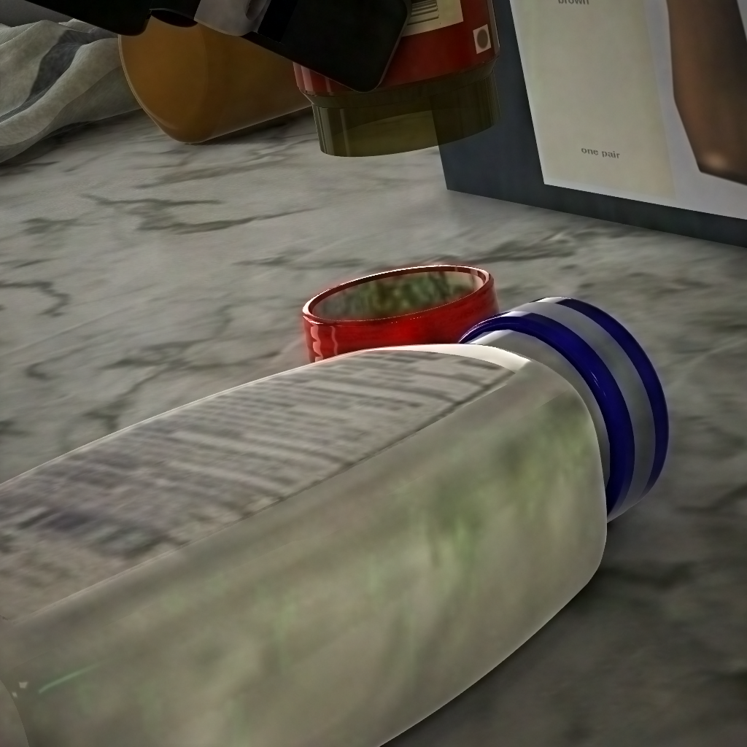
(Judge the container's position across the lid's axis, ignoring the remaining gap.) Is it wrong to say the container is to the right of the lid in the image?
No
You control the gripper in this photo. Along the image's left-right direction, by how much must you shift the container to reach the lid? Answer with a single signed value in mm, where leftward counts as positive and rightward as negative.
+9.1 mm
